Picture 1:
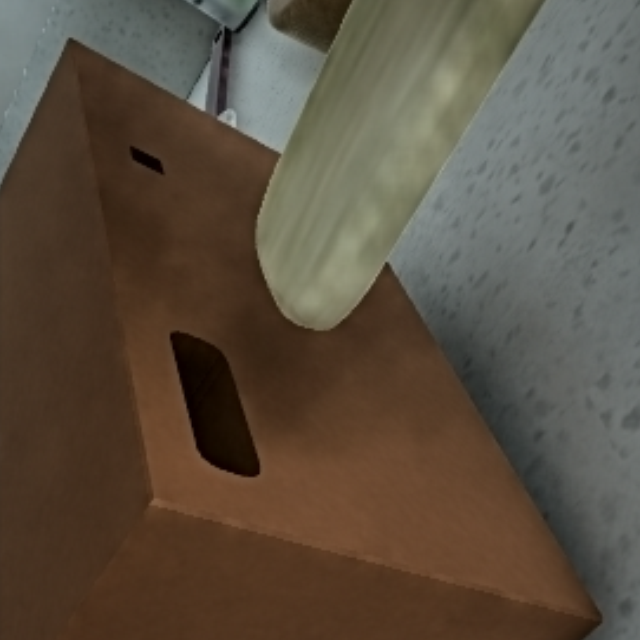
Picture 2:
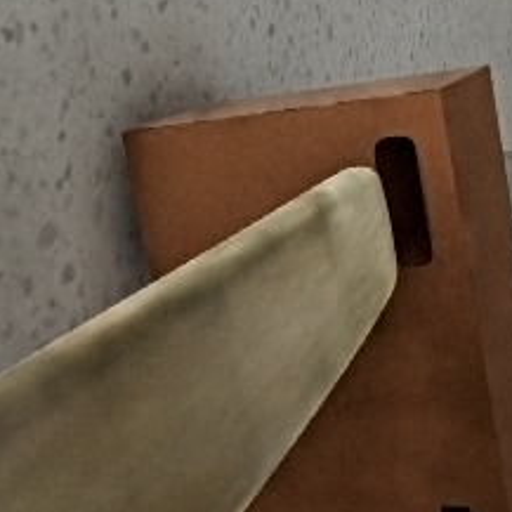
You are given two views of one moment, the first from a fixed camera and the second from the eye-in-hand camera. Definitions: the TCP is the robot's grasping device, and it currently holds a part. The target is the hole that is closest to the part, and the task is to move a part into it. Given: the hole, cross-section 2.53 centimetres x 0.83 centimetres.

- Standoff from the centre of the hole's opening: 16.0 mm

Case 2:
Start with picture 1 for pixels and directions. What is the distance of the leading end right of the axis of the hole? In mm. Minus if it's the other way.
-0.3

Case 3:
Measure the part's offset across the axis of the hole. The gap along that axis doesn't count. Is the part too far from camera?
No

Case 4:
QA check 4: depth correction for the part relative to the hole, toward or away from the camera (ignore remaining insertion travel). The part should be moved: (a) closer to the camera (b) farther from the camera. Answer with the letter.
b
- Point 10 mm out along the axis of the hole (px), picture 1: (258, 334)
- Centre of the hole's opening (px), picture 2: (403, 202)
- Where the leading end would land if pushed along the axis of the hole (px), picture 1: (209, 400)
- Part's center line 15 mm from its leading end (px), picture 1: (349, 173)
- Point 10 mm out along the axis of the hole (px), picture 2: (385, 216)
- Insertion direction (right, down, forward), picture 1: [-0.55, 0.70, 0.46]
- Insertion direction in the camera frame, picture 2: [0.30, -0.17, 0.94]

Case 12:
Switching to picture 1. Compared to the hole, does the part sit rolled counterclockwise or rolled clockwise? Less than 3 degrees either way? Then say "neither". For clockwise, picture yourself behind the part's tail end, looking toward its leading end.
neither

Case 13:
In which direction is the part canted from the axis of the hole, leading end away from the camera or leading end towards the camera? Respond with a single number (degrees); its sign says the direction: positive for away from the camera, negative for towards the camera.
5
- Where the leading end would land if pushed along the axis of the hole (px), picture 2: (406, 199)
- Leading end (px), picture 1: (282, 294)
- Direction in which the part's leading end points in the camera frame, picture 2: [0.19, -0.11, 0.98]
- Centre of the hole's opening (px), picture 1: (213, 399)
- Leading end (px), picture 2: (377, 222)
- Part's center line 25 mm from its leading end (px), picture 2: (338, 260)

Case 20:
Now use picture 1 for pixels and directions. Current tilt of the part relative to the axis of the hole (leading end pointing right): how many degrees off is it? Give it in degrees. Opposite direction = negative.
5

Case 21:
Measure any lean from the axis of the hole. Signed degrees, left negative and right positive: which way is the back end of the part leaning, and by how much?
-5°

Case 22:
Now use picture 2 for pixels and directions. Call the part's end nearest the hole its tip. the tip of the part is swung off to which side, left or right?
left

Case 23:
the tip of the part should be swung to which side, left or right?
right
